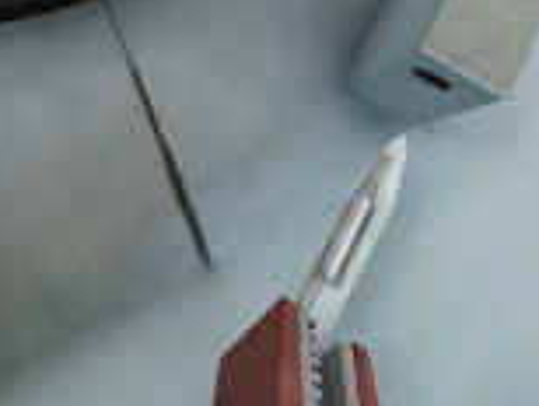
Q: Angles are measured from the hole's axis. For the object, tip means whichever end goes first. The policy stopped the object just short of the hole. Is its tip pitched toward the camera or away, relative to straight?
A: Its tip is pitched away from the camera.
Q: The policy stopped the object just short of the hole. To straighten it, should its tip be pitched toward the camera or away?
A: Its tip should be pitched toward the camera.
